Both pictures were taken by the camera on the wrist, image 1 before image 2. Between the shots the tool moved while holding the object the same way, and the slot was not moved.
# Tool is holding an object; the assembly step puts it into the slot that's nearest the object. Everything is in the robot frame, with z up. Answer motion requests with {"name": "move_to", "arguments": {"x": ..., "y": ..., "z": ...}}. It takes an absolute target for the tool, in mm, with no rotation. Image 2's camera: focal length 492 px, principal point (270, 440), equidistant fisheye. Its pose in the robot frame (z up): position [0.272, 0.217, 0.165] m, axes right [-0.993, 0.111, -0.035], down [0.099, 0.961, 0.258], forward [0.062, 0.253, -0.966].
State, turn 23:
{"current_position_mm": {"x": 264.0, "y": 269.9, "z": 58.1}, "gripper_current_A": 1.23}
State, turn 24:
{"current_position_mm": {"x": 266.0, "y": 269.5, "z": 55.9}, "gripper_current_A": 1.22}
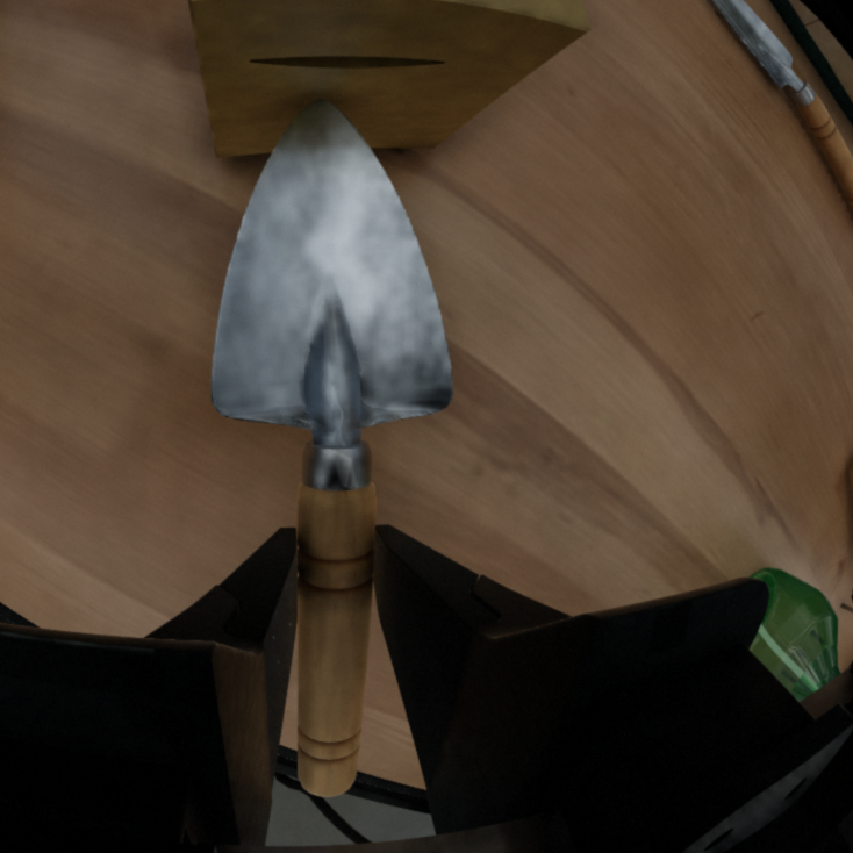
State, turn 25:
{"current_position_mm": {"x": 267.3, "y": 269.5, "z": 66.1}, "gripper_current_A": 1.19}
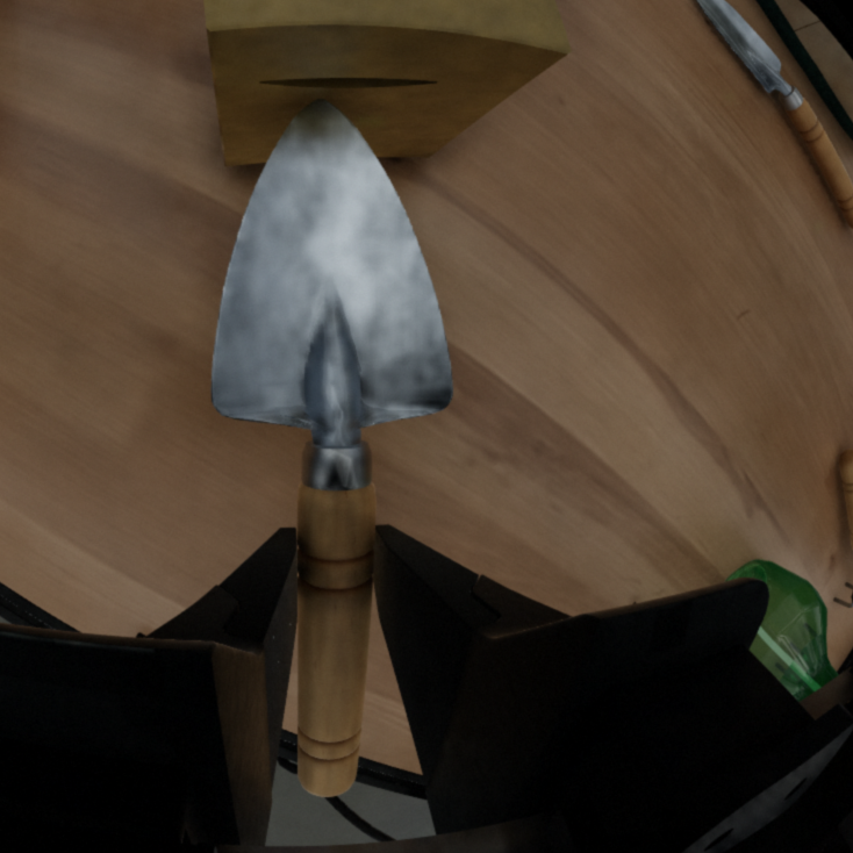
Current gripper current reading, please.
1.19 A
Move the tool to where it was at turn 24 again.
{"name": "move_to", "arguments": {"x": 266.0, "y": 269.5, "z": 55.9}}
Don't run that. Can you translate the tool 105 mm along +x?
{"name": "move_to", "arguments": {"x": 372.3, "y": 269.5, "z": 66.1}}
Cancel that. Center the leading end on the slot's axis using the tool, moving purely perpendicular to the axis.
{"name": "move_to", "arguments": {"x": 261.1, "y": 269.5, "z": 71.5}}
